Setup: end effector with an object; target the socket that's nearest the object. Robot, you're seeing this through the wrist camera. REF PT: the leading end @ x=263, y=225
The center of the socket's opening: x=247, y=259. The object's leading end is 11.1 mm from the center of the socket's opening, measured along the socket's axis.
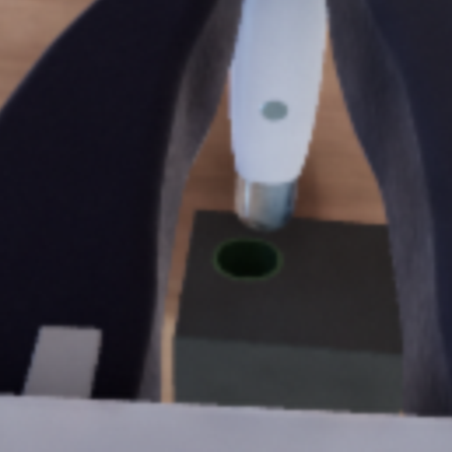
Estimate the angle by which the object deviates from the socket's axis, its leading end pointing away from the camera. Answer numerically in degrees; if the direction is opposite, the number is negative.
0.6
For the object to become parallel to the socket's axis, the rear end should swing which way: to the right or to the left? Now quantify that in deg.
0.1° right
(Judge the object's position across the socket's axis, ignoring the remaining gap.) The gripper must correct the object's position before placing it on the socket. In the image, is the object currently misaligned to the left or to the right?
To the right
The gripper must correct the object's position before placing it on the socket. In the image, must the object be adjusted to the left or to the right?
To the left
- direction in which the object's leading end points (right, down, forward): [-0.06, 0.79, 0.60]
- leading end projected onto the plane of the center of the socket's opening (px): x=261, y=260
